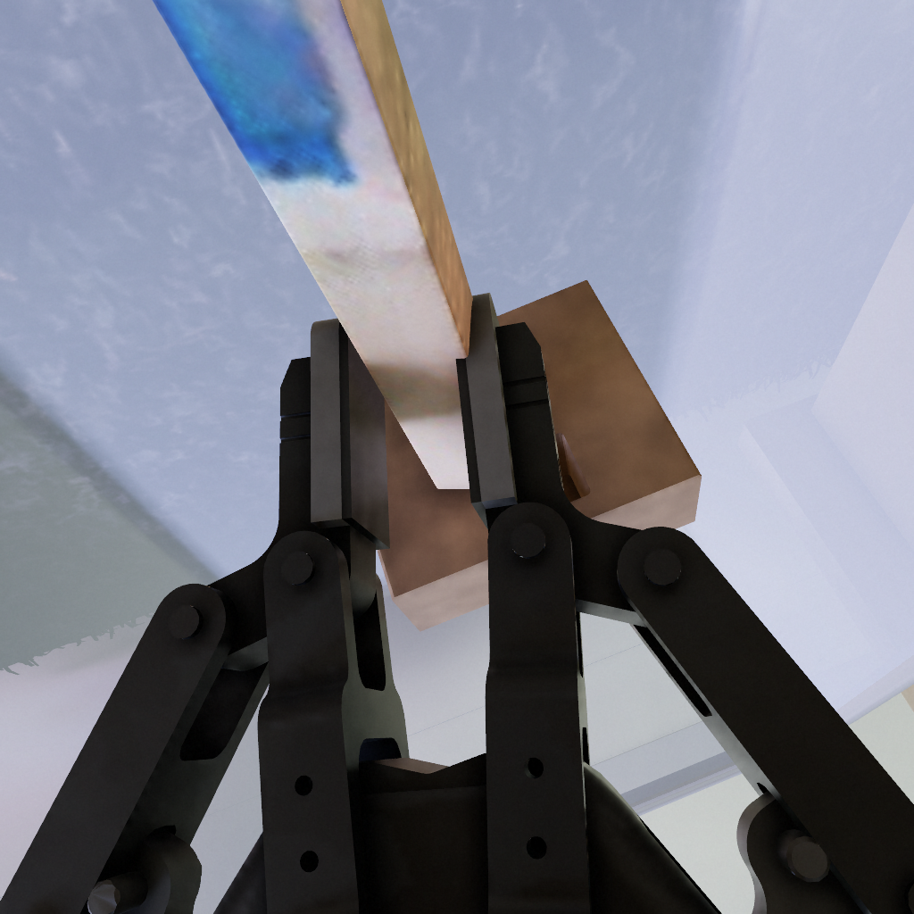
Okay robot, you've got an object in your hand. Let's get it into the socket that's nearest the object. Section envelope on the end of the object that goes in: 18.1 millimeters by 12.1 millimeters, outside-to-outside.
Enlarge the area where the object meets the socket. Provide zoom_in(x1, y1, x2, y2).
zoom_in(230, 220, 590, 580)
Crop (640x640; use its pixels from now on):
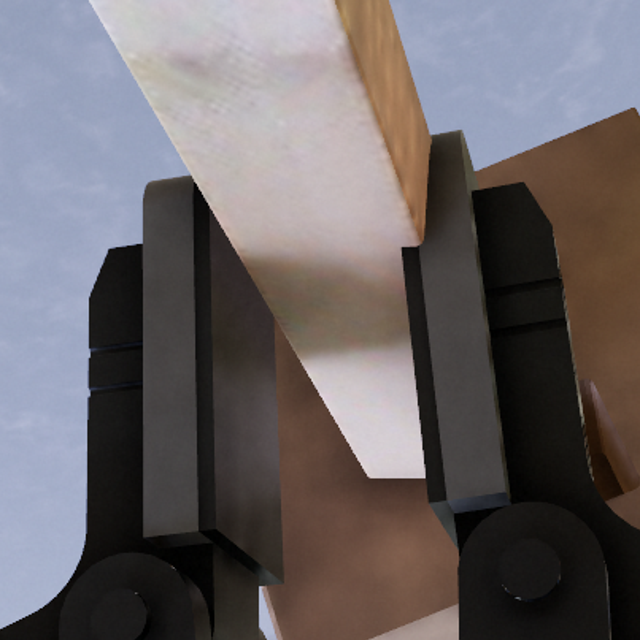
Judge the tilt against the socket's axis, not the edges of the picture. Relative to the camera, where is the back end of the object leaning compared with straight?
Toward the camera
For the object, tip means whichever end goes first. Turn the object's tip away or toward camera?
toward
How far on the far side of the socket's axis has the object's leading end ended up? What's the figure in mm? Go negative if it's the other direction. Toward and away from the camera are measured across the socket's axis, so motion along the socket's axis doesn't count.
6.1
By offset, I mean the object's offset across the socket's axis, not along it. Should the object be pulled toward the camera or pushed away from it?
pulled
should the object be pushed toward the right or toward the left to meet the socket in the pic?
toward the right
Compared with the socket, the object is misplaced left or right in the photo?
Left
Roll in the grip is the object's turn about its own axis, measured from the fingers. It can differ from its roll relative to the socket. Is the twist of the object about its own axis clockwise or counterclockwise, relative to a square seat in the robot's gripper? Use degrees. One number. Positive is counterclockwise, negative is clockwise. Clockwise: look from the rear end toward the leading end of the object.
-8
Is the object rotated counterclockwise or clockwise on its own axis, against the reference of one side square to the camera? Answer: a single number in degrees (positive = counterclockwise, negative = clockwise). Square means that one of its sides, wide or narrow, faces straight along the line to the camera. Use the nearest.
-25
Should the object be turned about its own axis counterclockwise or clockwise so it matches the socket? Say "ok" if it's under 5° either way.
Counterclockwise
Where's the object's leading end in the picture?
[439, 437]
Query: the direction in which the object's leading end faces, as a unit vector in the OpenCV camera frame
[0.20, 0.42, 0.89]
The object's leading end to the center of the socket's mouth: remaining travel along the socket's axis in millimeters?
3.4 mm
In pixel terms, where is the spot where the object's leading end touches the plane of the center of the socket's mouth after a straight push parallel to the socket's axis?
[444, 449]
